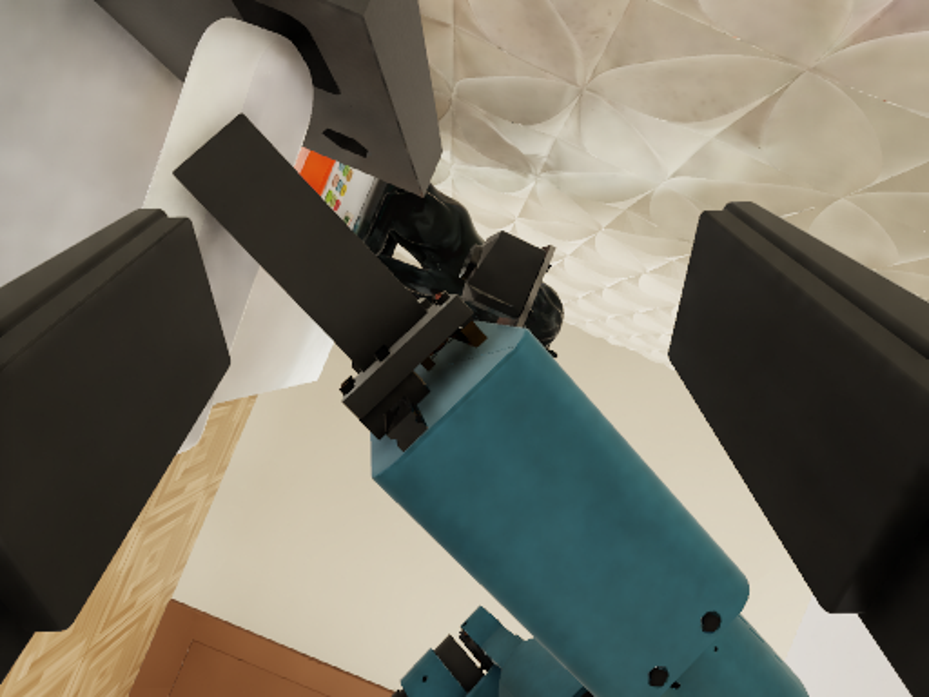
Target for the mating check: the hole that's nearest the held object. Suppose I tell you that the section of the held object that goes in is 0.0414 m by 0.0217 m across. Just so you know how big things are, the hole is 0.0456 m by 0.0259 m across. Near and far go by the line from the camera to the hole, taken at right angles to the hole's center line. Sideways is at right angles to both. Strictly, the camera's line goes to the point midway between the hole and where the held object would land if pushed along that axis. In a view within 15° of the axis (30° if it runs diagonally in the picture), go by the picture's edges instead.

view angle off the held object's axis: 71°
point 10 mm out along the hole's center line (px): x=277, y=78
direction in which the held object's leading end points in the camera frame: [0.33, -0.94, -0.03]
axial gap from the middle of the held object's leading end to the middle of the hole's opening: 0.0030 m
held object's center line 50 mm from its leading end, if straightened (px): x=210, y=195
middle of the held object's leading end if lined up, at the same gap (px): x=285, y=58
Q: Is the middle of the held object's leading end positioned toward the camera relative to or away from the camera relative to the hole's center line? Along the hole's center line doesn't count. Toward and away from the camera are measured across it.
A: toward
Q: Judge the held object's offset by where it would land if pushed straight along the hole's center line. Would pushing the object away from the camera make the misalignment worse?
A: No
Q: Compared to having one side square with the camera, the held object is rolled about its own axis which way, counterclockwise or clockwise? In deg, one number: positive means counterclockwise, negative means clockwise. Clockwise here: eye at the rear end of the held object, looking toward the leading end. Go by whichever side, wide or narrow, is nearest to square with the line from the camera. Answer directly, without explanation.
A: 27
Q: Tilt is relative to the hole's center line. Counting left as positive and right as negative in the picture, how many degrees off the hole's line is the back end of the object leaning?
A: -4°
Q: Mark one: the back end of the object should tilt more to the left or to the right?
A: left
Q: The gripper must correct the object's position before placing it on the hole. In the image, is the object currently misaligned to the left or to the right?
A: To the left
